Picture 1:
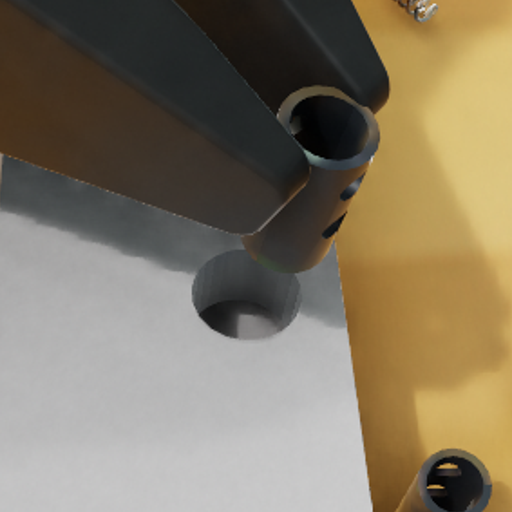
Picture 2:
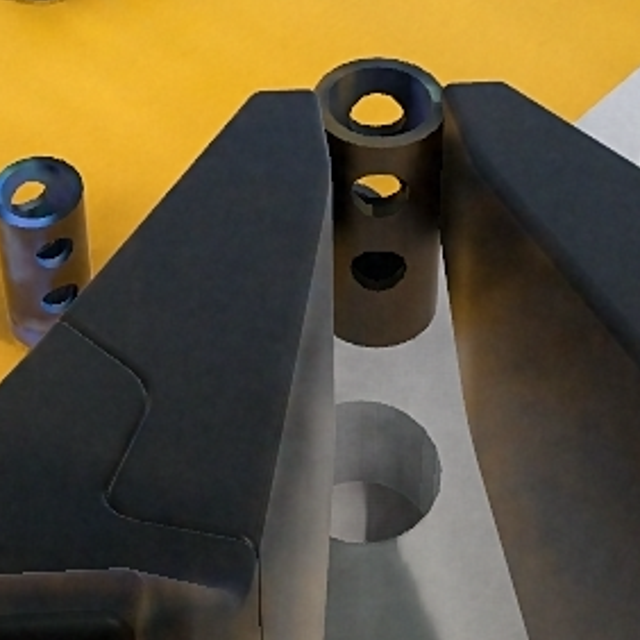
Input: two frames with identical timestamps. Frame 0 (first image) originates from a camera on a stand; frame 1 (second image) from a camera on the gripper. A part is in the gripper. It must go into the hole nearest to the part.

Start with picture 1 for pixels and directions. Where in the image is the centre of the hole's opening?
[247, 293]
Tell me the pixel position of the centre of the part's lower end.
[285, 236]
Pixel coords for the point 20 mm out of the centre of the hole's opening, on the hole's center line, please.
[270, 181]
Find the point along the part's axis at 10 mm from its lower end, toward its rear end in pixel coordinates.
[308, 179]
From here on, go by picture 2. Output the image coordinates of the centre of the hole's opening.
[362, 469]
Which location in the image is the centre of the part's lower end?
[374, 303]
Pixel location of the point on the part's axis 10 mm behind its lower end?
[377, 195]
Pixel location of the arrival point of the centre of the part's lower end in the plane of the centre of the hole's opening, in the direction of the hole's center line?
[371, 430]
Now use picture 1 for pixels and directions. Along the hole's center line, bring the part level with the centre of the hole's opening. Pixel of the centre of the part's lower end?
[266, 315]
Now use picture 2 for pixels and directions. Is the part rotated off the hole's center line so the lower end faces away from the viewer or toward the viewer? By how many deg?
5.5° toward
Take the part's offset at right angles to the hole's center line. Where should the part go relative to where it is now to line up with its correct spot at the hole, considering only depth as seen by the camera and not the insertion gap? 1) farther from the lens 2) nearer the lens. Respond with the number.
2
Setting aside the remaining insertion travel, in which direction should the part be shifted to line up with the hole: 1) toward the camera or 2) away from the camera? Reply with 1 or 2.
1
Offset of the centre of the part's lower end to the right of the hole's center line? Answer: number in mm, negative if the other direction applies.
1
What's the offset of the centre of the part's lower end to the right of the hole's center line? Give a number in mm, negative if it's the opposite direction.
1
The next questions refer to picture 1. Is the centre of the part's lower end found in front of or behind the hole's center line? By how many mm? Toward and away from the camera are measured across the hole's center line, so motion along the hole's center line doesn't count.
2 mm in front
